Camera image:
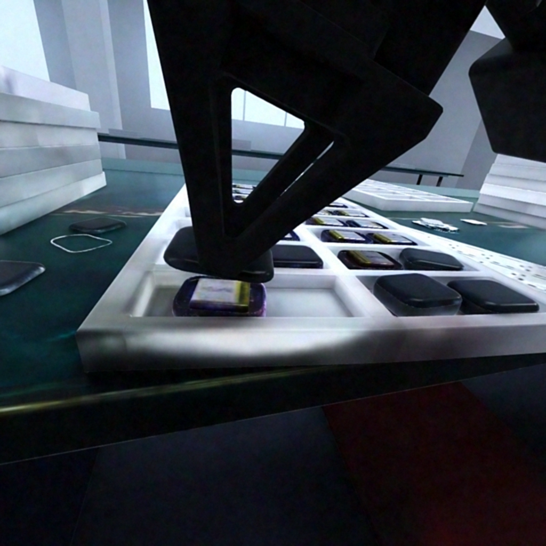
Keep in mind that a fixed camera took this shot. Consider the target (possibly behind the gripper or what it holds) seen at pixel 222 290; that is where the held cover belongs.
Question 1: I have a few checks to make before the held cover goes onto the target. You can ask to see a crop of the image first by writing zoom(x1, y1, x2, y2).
zoom(110, 210, 280, 380)
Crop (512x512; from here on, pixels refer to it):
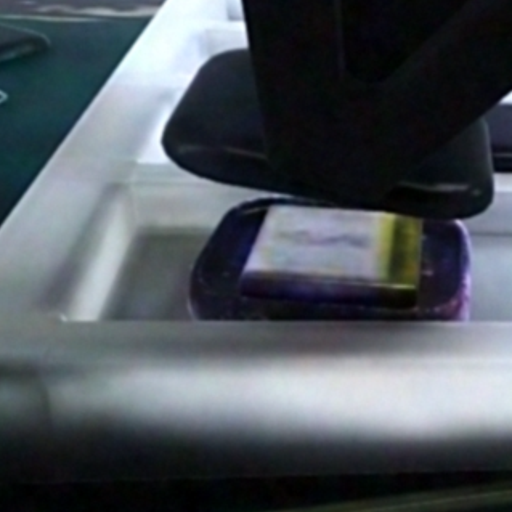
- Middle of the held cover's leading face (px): (340, 132)
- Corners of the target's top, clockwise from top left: (269, 201), (423, 212), (419, 287), (236, 275)
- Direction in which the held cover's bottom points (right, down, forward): [-0.25, 0.83, 0.50]
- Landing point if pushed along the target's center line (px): (336, 280)

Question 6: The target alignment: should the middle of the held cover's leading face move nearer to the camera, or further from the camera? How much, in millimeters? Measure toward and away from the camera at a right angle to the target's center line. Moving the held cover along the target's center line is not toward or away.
13 mm further

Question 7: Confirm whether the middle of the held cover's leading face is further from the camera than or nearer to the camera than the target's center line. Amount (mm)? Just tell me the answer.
13 mm nearer

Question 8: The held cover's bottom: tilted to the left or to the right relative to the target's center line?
Left

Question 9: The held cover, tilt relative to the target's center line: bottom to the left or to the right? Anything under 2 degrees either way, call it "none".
Left

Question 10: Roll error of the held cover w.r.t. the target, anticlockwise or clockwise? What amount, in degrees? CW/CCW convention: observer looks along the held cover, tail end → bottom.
2 degrees anticlockwise

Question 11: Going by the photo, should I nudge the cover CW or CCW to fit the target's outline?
Nudge it 2° CW.

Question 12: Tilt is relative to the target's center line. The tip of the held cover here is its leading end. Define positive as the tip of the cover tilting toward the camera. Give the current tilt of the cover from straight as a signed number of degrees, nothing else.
-7
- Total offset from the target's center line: 13 mm
